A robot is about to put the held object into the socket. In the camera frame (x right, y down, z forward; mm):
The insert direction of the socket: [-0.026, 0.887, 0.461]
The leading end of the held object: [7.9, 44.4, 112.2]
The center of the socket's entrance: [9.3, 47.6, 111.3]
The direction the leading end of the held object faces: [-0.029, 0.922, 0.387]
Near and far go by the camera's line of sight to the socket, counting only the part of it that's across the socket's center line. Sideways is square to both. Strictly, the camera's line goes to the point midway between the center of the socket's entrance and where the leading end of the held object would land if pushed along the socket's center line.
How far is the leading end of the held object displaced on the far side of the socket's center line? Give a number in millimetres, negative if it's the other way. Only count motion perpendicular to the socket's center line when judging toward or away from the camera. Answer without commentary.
2.0
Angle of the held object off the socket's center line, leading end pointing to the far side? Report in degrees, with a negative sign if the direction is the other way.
-5
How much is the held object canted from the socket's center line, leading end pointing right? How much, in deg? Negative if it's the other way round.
1
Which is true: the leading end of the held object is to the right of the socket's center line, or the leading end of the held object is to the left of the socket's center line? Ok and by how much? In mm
left, 1.9 mm
